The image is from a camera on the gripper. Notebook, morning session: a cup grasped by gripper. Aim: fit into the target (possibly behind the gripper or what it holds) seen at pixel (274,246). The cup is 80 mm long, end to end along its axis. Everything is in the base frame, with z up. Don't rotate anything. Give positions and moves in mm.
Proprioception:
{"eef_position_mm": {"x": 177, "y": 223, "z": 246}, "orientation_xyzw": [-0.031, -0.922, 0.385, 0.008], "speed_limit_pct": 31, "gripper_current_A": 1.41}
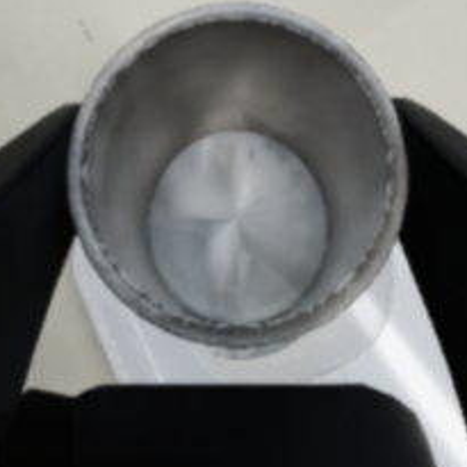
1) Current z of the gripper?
246
